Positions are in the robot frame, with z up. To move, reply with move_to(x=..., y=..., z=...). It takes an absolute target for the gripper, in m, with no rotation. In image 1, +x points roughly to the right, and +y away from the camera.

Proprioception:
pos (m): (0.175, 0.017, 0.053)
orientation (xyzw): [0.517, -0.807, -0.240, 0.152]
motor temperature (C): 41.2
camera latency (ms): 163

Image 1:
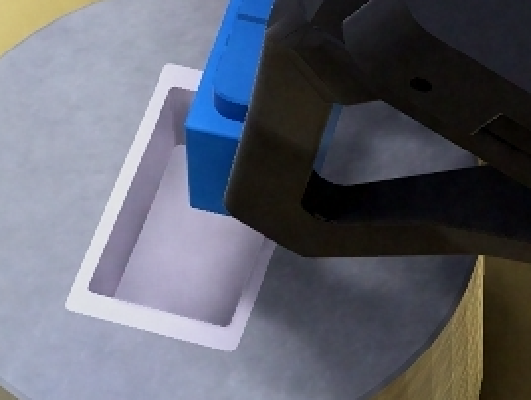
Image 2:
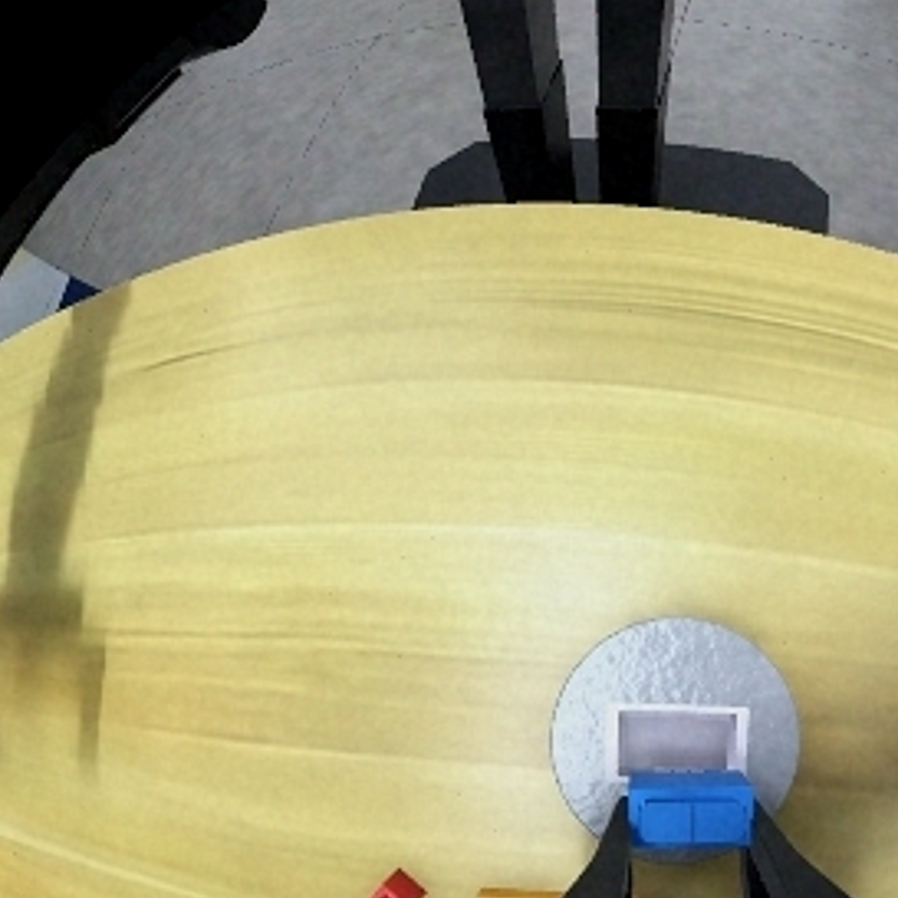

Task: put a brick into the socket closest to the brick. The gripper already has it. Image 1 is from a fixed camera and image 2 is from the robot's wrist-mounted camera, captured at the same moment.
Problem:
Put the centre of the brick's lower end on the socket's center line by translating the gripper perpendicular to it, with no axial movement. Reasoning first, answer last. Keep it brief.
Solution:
Now at (0.175, 0.017, 0.053)
Move by (-0.011, 0.004, 0.000)
x: 0.175 - 0.011 = 0.164
y: 0.017 + 0.004 = 0.021
z: 0.053 + 0.000 = 0.053
=> move_to(x=0.164, y=0.021, z=0.053)
